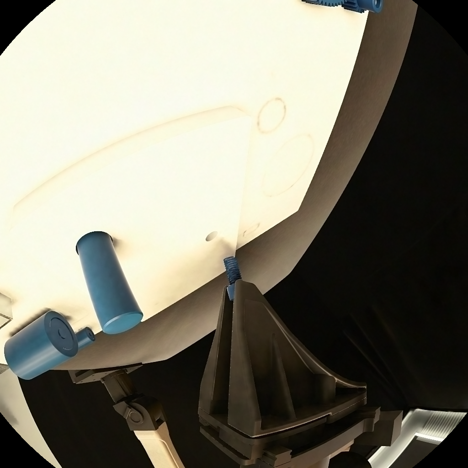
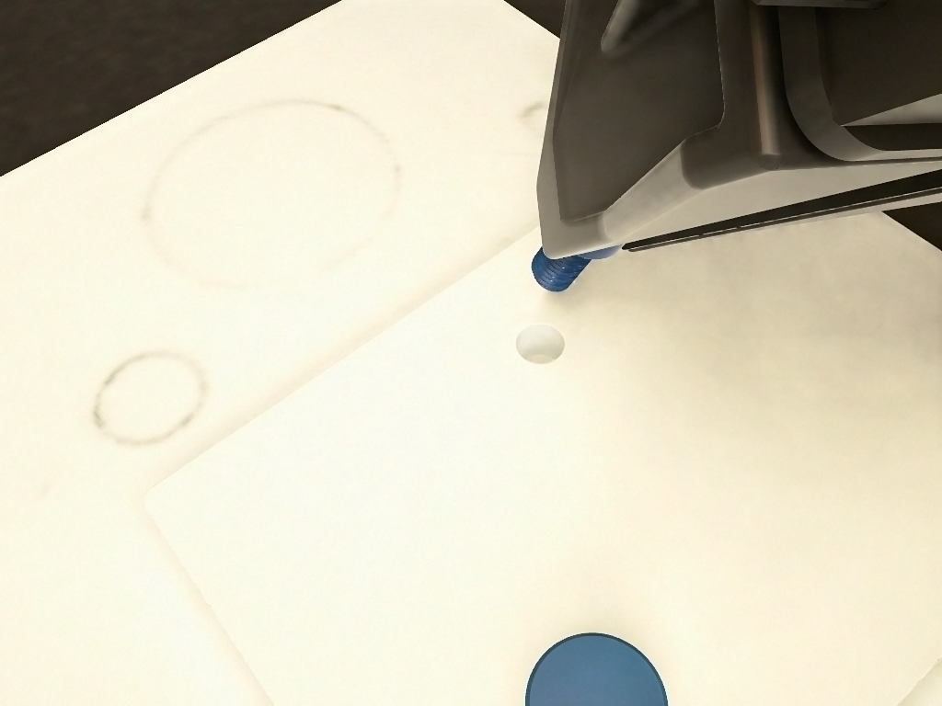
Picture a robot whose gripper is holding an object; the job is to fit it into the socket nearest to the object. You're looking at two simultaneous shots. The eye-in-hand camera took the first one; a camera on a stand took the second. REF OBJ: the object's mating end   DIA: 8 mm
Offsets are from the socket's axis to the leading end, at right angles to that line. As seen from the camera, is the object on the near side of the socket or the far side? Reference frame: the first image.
far
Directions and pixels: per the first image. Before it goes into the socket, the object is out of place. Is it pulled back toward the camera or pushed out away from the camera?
Pushed out
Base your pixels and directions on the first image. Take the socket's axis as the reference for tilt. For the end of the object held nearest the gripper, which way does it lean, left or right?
left
